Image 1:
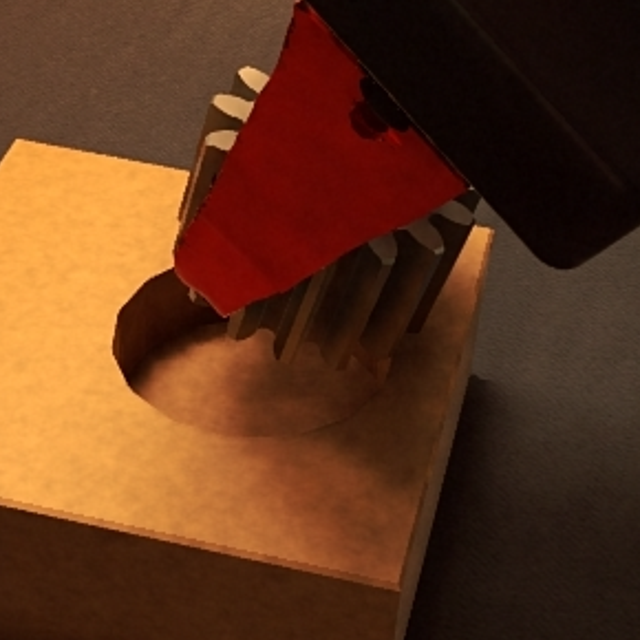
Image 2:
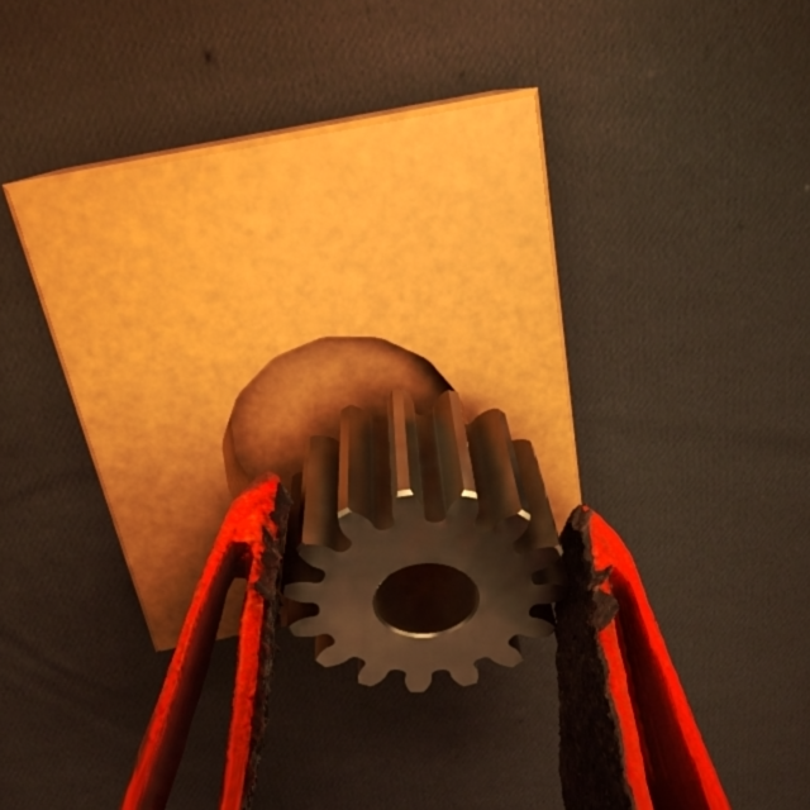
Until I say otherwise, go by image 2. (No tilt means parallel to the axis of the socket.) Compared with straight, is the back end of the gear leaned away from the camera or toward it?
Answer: Away from the camera

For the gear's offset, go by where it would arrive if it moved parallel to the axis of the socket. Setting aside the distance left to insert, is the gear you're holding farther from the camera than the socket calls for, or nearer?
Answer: Farther

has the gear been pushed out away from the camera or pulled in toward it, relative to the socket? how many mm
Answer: pushed out away from the camera, 5 mm

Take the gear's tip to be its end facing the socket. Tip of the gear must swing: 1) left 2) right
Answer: 1

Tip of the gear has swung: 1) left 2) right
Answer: 2

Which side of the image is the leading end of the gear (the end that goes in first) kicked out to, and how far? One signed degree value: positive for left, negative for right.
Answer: -5.0°

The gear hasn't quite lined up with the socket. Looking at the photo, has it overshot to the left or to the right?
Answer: It has overshot to the right.
